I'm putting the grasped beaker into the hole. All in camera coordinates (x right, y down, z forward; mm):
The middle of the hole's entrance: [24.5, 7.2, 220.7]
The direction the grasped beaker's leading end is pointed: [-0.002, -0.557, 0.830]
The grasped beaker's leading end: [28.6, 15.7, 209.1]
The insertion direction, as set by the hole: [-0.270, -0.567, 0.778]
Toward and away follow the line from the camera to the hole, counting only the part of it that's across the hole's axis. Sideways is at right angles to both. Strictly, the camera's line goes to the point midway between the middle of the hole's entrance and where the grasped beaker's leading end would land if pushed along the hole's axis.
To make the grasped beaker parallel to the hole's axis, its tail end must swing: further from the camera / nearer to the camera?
Further

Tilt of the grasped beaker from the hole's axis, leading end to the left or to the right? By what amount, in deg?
Right, 13°

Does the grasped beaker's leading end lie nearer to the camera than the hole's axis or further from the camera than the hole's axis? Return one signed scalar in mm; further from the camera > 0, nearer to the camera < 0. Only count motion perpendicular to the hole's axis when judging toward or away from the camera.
0
